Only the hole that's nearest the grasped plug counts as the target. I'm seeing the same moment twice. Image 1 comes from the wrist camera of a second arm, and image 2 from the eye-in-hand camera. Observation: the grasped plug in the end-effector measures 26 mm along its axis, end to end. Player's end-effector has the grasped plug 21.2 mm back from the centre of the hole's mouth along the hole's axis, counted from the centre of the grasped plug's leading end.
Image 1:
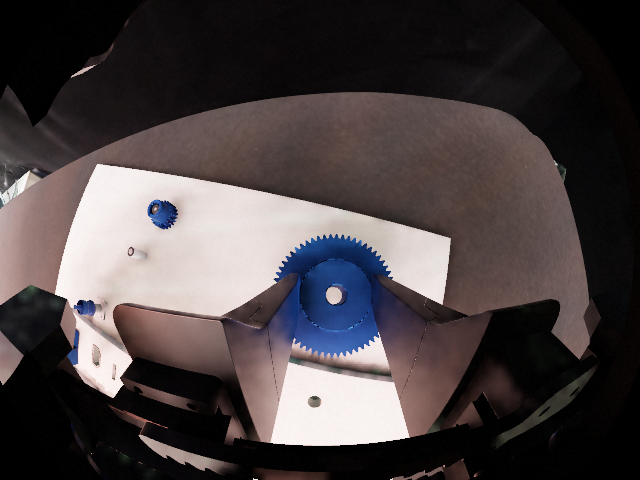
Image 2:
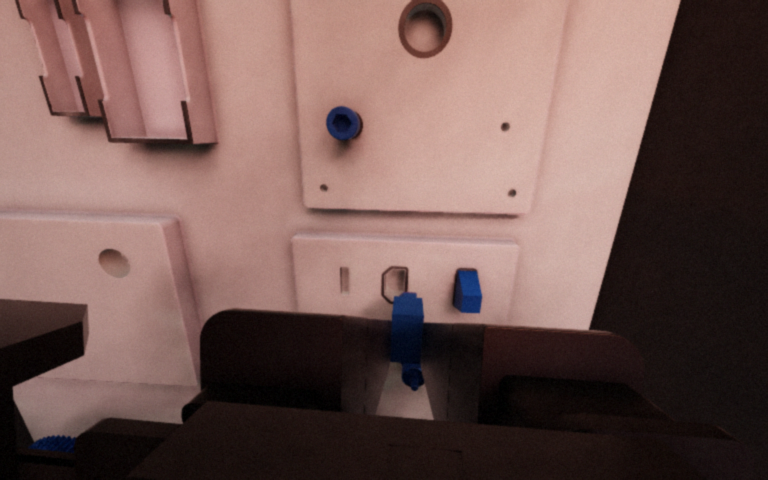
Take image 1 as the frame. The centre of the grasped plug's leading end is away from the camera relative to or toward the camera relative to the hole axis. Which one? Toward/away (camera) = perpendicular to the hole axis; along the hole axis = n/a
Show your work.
Image 1: leading end at (76, 355), hole at (96, 356)
Image 2: leading end at (406, 308), hole at (394, 285)
Let g be the gap along the axis, d the offset away from image 1's camera, and s the offset downward in image 1
s ≈ -3.9 mm
In image 1 it looks 20.1 mm out along the axis: 0.81 g + 0.59 d + 0.01 s = 20.1
In image 2 it looks 6.3 mm across the axis (right is positive): 0.84 d - 0.55 s = 6.3
Solving: g = 21.3 mm, d = 4.9 mm
So: away
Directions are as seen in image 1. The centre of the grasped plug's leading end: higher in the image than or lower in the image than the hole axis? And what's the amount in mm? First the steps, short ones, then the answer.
Leading end at (76, 355), hole at (96, 356)
Gap along the axis ≈ 21.2 mm
Pushed straight in, it lands at (92, 353)
Its miss has a component of 4.2 px up in the image
Scale that way ≈ 1.08 px/mm
Offset = 4.2 / 1.08 = 3.9 mm
So: 3.9 mm higher
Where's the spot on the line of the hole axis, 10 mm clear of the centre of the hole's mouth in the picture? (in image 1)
(88, 358)
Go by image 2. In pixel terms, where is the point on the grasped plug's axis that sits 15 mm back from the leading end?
(406, 324)
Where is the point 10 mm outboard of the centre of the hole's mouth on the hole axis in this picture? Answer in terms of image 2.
(394, 294)
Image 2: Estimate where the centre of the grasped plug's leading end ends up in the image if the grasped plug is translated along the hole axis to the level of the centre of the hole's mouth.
(406, 287)
